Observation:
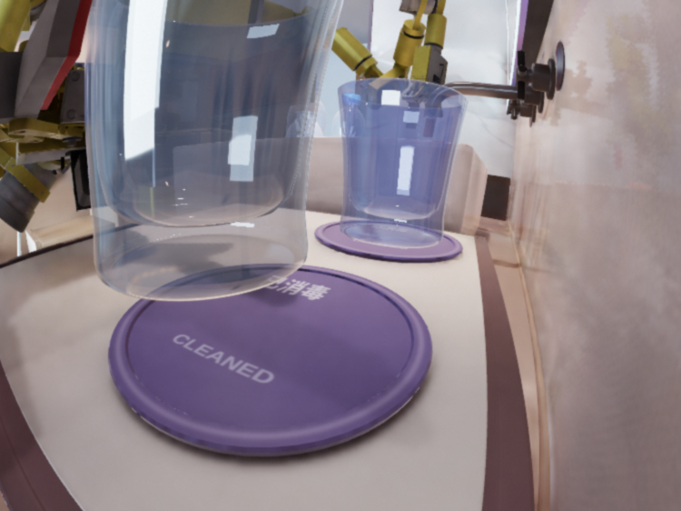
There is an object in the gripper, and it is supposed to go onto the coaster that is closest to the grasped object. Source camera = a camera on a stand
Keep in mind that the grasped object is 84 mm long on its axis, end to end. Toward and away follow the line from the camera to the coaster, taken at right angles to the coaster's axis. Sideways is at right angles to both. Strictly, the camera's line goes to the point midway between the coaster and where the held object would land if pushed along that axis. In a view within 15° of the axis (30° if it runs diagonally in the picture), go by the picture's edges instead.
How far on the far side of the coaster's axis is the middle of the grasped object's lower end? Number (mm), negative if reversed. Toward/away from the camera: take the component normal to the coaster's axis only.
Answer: 13
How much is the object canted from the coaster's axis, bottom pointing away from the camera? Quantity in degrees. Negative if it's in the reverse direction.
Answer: 0
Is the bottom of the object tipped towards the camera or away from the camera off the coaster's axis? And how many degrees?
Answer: 0°
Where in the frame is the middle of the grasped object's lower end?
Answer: (201, 257)
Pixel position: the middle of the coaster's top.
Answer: (268, 318)
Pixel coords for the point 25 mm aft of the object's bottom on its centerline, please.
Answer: (198, 170)
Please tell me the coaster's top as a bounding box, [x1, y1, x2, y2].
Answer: [107, 265, 432, 453]
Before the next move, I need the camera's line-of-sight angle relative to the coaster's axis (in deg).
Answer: 61
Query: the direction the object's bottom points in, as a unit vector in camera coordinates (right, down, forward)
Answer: [-0.07, 0.95, 0.32]
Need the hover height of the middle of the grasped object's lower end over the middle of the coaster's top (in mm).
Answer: 15
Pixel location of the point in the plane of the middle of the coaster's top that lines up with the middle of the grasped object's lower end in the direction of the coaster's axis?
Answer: (206, 302)
